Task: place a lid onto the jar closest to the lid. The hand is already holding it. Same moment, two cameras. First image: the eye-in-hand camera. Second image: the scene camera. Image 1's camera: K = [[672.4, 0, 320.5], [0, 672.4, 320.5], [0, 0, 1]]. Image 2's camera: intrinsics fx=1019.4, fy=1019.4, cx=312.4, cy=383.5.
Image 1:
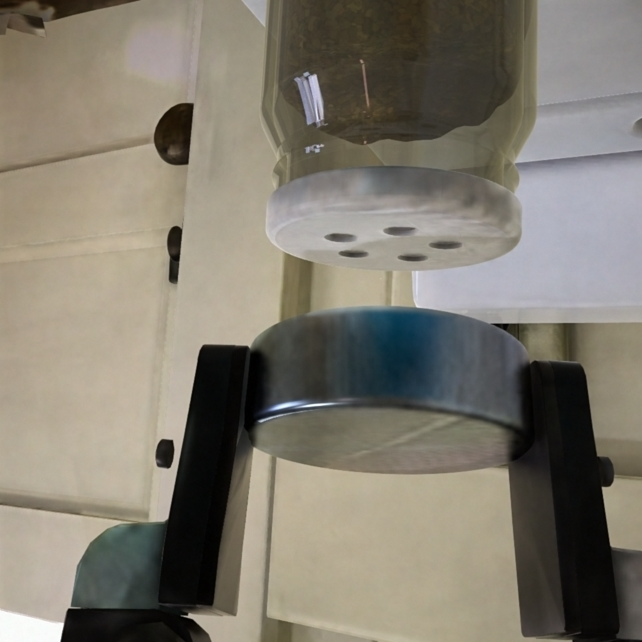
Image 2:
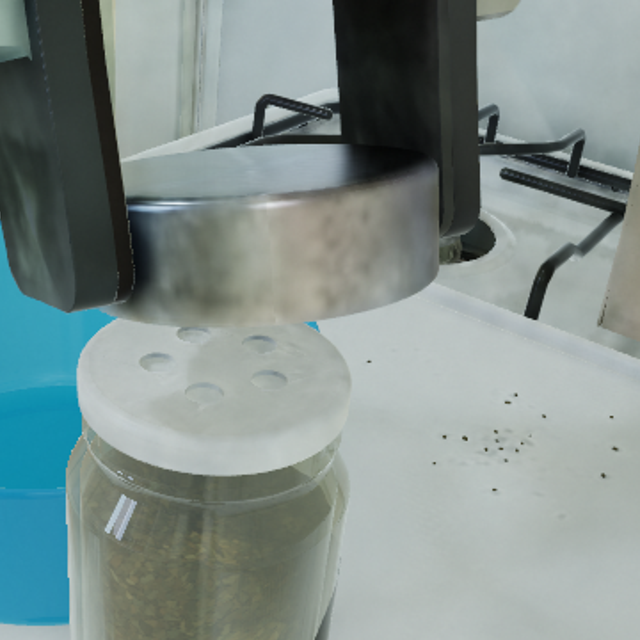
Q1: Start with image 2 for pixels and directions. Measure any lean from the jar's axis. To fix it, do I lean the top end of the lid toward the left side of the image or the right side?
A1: Right side
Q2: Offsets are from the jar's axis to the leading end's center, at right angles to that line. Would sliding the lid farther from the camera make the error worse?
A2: No
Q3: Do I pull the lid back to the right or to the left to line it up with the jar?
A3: left
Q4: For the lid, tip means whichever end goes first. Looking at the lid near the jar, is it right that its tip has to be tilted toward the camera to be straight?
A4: No
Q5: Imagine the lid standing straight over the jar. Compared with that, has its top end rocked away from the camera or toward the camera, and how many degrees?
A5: Away from the camera, 13 degrees.
